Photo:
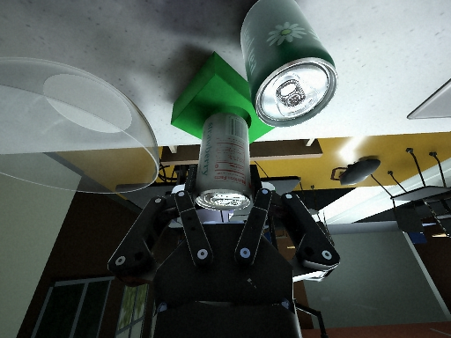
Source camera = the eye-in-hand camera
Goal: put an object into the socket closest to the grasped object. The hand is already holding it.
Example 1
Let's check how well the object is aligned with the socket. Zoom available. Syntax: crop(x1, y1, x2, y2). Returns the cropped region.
crop(130, 70, 310, 250)
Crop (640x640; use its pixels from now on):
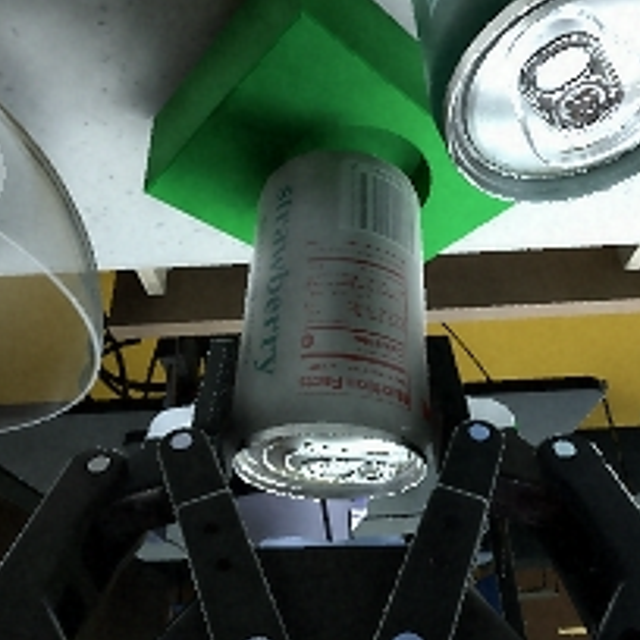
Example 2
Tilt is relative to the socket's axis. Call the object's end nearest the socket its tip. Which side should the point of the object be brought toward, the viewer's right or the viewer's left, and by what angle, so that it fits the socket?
The viewer's left, 4.2°
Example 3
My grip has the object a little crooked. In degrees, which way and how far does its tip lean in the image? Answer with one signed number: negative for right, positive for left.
-4.2°
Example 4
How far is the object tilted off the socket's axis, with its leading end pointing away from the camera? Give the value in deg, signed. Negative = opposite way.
+1.6
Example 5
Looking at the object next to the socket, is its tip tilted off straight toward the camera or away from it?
Its tip is tilted off away from the camera.
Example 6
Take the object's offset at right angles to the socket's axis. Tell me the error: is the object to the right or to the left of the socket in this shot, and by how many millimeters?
To the left, 4.7 millimeters
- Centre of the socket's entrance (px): (351, 190)
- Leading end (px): (339, 196)
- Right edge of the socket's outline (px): (431, 183)
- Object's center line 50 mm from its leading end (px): (335, 308)
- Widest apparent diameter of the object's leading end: 129 px
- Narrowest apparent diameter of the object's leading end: 95 px
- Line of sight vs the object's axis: 45.0°
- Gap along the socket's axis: 3.6 mm
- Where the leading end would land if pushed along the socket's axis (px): (339, 188)
